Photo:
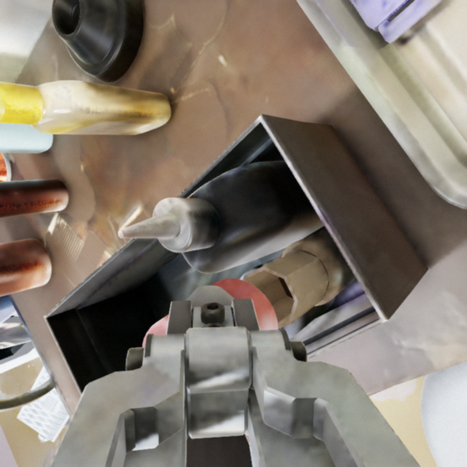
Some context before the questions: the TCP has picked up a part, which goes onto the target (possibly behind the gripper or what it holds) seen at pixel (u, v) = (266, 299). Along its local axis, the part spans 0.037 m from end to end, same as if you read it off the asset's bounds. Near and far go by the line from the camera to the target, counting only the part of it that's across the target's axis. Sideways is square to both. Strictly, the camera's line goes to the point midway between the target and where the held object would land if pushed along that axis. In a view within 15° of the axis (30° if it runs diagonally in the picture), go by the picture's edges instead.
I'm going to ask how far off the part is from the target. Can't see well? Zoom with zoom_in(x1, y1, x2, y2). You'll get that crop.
zoom_in(190, 240, 340, 390)
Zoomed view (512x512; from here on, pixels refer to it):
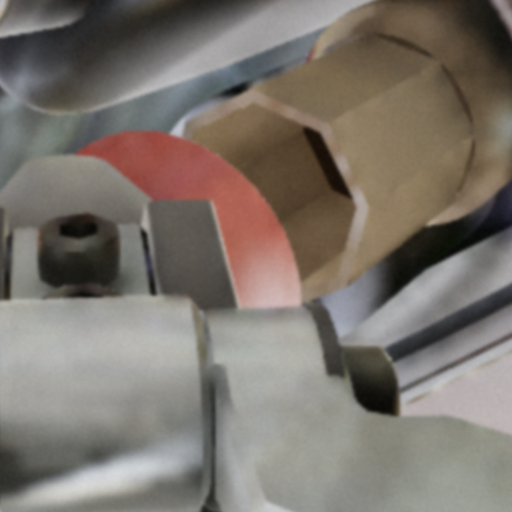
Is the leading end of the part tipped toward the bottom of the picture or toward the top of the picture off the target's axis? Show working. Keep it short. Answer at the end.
Leading end at (169, 266)
10 mm back along its center line: (122, 306)
If it were straight, that would be at (117, 299)
The difference has a component of 8.4 px toward the bottom of the picture
At about 9.99 px/mm, that's 8.4 / 9.99 = 0.8 mm
Its rear end leans asin(0.8 / 10) = 5° that way, so its leading end points toward the top of the picture
Final answer: up
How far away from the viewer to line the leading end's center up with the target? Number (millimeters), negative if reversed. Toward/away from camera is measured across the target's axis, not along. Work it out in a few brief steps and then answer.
Leading end at (169, 266), target at (263, 202)
Gap along the axis ≈ 16.6 mm
Pushed straight on, it lands at (244, 220)
Its miss has a component of 25.2 px away from the viewer
Scale that way ≈ 7.06 px/mm
Offset = 25.2 / 7.06 = 3.6 mm
Final answer: -3.6
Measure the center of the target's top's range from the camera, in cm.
16.9 cm
